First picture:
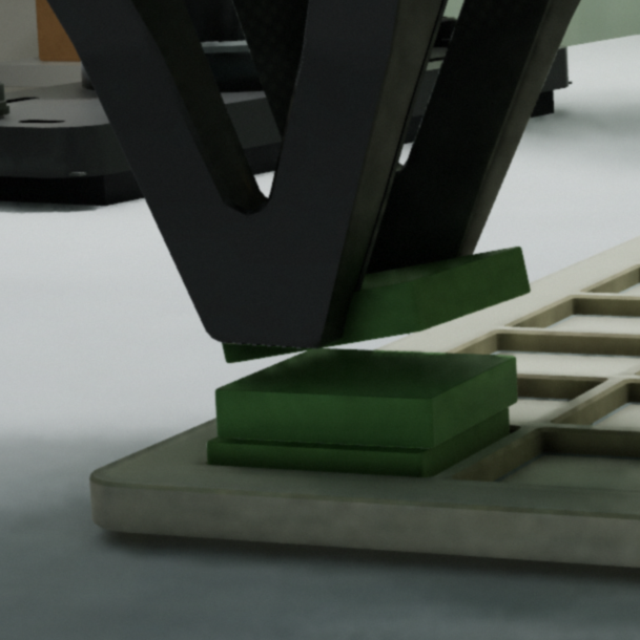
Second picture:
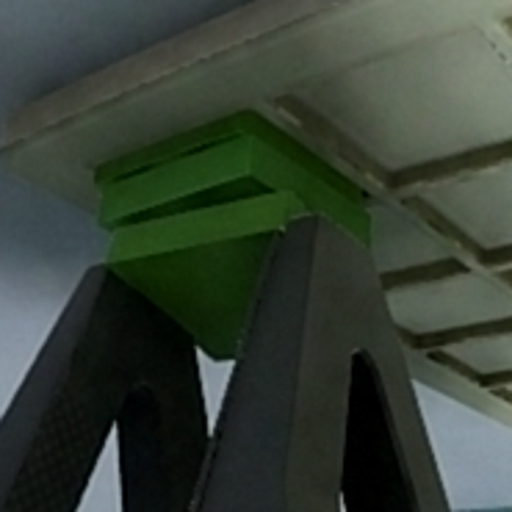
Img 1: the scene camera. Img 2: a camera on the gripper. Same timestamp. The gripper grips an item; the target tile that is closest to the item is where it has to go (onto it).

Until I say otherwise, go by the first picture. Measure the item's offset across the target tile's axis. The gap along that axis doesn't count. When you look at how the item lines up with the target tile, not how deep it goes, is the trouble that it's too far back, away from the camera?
Yes

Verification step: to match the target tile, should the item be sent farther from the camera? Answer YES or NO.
NO

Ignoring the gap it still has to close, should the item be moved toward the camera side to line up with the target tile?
Yes

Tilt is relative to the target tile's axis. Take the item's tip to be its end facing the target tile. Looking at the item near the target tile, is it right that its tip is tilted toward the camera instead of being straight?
Yes

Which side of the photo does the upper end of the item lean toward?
The left.

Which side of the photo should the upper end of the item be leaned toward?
The right.

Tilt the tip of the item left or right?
Left

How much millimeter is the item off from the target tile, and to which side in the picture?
1.5 mm to the right
